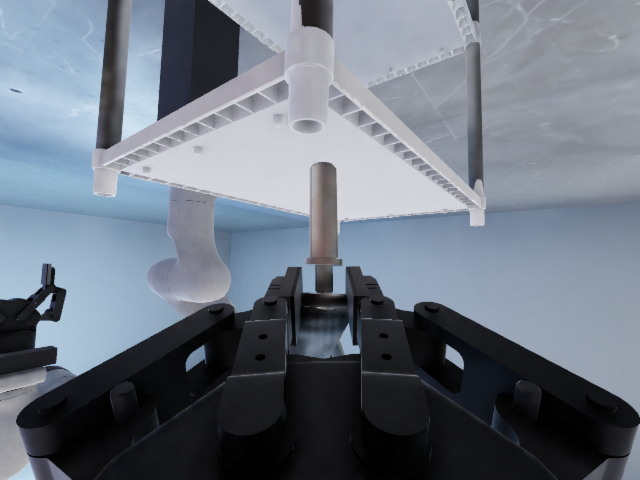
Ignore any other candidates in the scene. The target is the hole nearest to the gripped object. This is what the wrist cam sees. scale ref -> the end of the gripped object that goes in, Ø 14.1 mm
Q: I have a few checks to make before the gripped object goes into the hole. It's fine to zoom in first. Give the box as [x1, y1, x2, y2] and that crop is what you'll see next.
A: [220, 80, 390, 250]
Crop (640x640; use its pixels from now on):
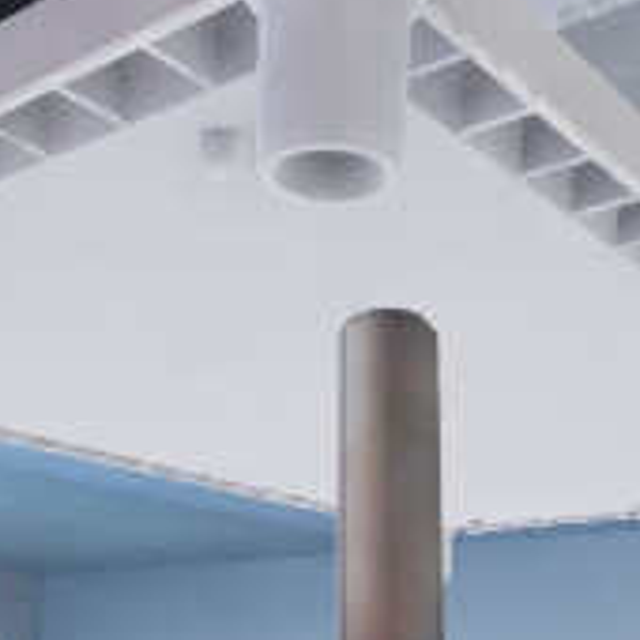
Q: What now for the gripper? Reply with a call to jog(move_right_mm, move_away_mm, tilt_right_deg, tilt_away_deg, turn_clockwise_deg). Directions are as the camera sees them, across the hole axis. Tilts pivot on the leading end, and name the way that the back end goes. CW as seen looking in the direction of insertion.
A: jog(-8.1, -0.1, 0, -2, 0)
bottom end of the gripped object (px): (387, 319)
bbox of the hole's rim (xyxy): [276, 150, 386, 201]
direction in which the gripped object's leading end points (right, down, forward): [0.02, -1.00, 0.06]
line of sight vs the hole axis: 65 deg
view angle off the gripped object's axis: 73 deg
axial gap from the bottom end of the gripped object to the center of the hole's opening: 20 mm
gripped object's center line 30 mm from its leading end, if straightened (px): (383, 538)
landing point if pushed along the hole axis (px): (390, 179)
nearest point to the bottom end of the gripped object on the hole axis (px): (327, 317)
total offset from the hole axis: 8 mm
